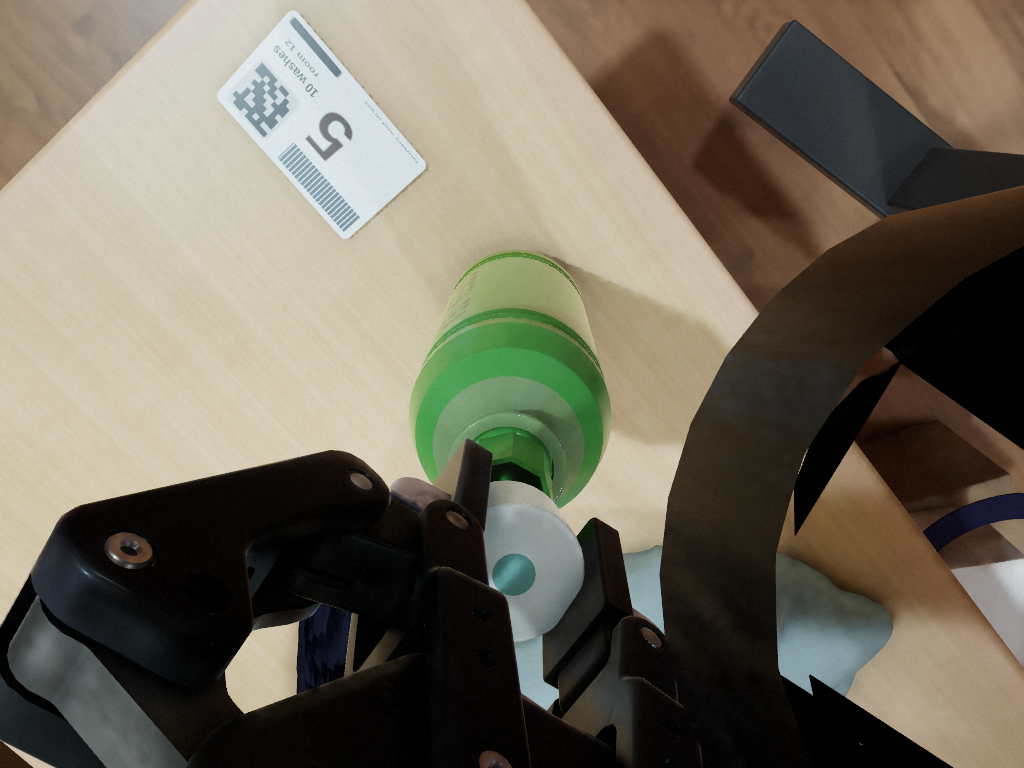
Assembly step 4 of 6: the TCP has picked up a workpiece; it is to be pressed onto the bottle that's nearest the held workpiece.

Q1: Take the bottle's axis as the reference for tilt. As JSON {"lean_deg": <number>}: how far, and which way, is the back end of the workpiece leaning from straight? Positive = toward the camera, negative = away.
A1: {"lean_deg": 11}
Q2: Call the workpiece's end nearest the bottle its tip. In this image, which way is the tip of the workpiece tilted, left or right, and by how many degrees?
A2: Left, 7 degrees
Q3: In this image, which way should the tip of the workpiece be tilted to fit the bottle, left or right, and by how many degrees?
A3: Right, 7 degrees
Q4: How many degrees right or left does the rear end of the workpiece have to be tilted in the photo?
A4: 7° left.
